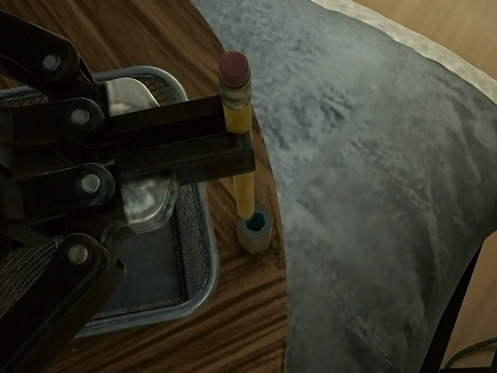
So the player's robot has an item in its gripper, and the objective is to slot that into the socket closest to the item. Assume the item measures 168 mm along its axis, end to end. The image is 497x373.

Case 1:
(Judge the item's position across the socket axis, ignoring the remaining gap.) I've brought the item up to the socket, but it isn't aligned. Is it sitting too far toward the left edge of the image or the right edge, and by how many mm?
The left edge, 3.9 mm
